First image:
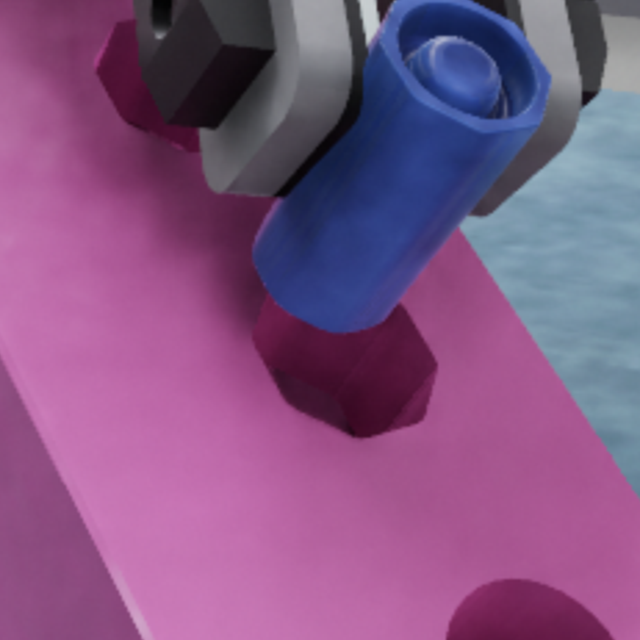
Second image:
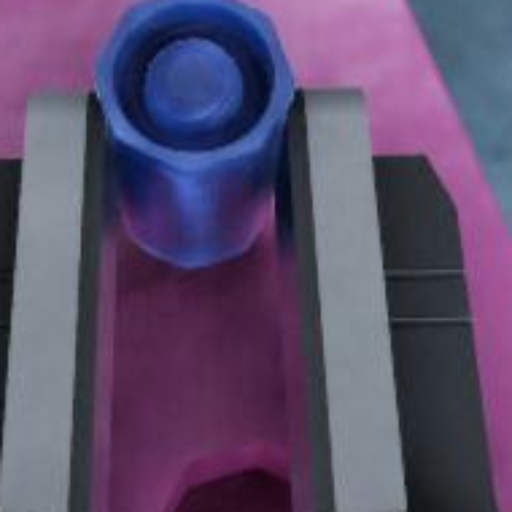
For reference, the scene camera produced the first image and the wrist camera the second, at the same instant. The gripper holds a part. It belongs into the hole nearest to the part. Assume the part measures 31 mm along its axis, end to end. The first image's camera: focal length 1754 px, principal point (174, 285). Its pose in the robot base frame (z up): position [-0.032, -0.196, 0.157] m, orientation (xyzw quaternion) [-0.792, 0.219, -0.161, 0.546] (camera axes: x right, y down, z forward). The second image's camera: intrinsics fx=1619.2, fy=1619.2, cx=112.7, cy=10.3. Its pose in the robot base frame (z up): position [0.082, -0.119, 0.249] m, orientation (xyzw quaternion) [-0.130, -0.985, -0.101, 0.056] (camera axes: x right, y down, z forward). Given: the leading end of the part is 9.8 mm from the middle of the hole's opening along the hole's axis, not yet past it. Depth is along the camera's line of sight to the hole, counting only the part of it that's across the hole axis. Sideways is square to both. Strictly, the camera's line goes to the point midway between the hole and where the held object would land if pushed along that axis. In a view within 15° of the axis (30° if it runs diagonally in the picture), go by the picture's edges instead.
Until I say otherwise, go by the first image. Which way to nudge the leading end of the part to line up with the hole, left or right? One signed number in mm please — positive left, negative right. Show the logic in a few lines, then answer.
Leading end at (323, 269), hole at (346, 352)
Gap along the axis ≈ 9.8 mm
Pushed straight in, it lands at (287, 325)
Its miss has a component of 63.7 px left
Scale that way ≈ 9.75 px/mm
Offset = 63.7 / 9.75 = 6.5 mm
Answer: -6.5

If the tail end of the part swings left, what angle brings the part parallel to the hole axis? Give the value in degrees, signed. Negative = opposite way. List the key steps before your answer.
Leading end at (323, 269)
30 mm back along its center line: (462, 67)
If it were straight, that would be at (457, 64)
The difference has a component of 5.3 px right
At about 11.69 px/mm, that's 5.3 / 11.69 = 0.5 mm
Its tail end leans asin(0.5 / 30) = 1° that way, so its leading end points left
Answer: 1

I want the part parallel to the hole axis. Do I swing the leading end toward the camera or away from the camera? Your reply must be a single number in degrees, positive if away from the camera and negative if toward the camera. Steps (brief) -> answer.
If it were straight, the part would be seen about 44° from end-on
It's seen about 44° from end-on
Its tail end leans 44 - 44 = 0°
Answer: 0
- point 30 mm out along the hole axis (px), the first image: (477, 168)
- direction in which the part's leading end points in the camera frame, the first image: [-0.33, 0.57, 0.75]
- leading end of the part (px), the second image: (193, 192)
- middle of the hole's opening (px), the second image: (134, 195)
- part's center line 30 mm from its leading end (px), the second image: (193, 79)
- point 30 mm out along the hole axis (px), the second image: (127, 93)
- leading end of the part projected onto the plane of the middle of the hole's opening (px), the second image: (192, 221)

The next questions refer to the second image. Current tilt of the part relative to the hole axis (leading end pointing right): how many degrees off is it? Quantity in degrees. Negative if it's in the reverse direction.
1
